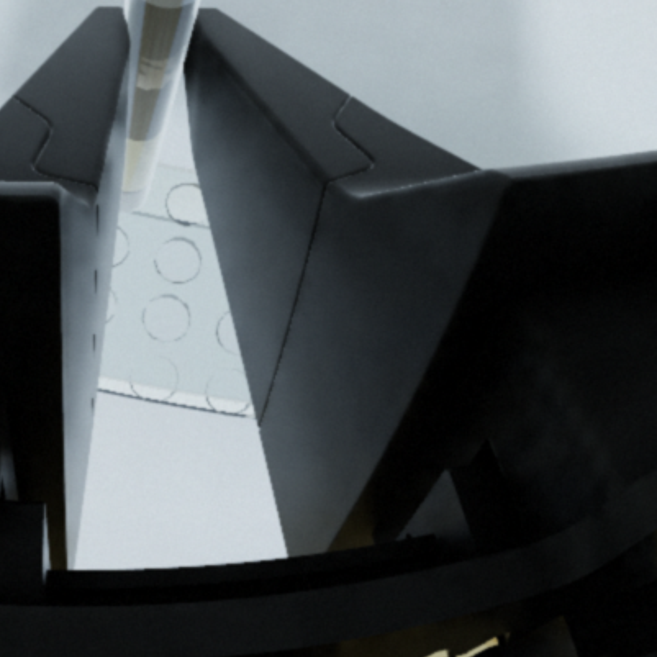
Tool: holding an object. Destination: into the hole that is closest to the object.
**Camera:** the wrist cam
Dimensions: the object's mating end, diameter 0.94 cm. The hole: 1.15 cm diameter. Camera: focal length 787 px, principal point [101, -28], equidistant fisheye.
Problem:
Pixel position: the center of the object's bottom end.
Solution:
[126, 192]
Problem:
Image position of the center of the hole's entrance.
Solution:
[105, 244]
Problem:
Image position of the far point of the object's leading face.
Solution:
[130, 172]
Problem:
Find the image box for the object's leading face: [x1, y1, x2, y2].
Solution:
[104, 172, 147, 212]
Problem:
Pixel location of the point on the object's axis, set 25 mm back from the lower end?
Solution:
[134, 152]
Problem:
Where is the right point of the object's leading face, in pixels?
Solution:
[147, 196]
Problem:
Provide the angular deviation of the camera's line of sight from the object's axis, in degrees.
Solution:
18
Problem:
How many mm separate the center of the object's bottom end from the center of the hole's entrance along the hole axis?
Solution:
Can't tell exactly when looking along the axis: roughly 17 to 38 mm. A side view would help.
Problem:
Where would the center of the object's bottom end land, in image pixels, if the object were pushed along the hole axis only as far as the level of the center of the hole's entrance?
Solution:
[118, 228]
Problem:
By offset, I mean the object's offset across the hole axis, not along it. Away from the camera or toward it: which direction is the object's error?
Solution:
Away from the camera.
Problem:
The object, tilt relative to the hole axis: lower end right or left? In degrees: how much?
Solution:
1° right
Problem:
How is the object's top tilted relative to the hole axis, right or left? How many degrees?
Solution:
1° left
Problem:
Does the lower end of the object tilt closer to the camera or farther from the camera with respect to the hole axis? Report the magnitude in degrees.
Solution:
0°
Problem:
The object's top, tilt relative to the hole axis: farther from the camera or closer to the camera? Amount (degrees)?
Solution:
0°
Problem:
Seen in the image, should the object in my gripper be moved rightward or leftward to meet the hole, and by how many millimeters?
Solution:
Leftward, 2.2 mm
